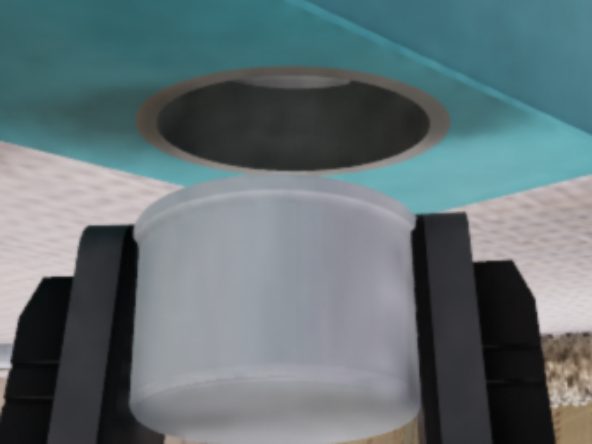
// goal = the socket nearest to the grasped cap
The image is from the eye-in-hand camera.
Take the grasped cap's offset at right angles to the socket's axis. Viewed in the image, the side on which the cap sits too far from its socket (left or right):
Left
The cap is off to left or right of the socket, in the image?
Left
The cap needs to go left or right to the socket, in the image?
Right
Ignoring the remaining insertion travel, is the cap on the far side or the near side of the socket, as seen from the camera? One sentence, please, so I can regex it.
It is on the near side.
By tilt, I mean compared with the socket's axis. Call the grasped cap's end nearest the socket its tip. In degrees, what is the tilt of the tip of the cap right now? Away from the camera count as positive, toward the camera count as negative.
+10°
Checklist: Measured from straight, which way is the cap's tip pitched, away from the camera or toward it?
The tip is pitched 10° away from the camera.
